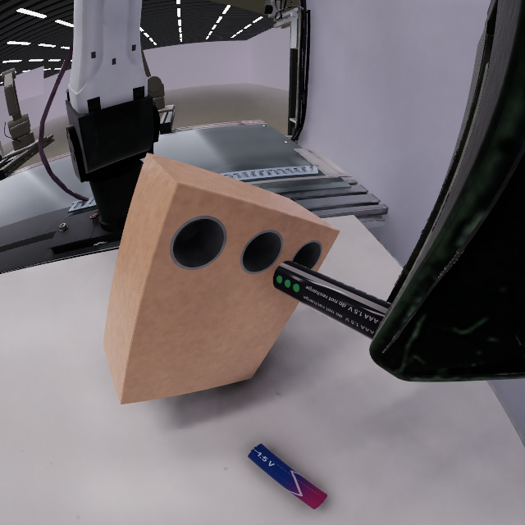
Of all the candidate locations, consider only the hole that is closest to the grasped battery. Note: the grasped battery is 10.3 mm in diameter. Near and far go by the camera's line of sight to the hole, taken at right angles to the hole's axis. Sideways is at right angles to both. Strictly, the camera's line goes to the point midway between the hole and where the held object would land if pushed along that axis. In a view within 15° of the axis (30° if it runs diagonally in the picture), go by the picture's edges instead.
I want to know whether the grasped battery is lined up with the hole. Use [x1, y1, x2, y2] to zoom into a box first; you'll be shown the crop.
[210, 170, 430, 390]
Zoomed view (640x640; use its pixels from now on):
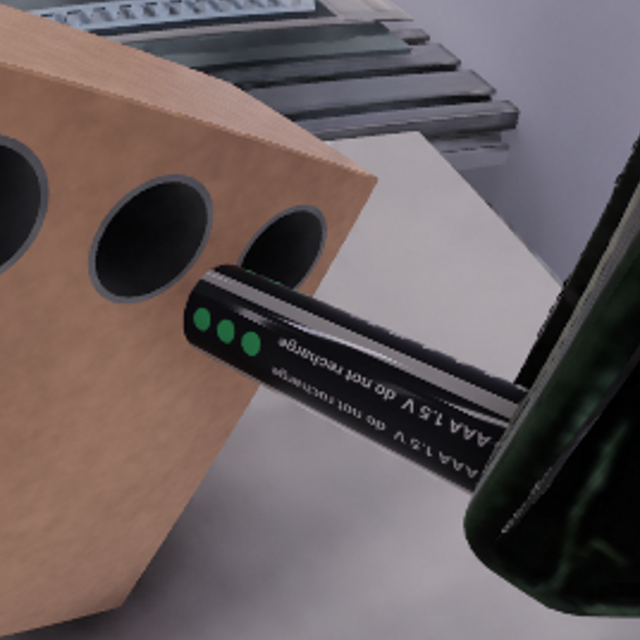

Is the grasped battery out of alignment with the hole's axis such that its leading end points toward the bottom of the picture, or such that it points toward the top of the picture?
down

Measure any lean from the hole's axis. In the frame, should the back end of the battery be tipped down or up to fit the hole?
down
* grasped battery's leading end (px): (214, 306)
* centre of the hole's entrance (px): (153, 241)
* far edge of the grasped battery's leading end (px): (236, 325)
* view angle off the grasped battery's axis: 50 degrees
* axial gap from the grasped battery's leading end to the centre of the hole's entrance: 13 mm
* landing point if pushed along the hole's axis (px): (150, 246)
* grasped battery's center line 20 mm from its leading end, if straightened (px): (337, 422)
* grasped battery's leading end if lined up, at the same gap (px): (217, 301)
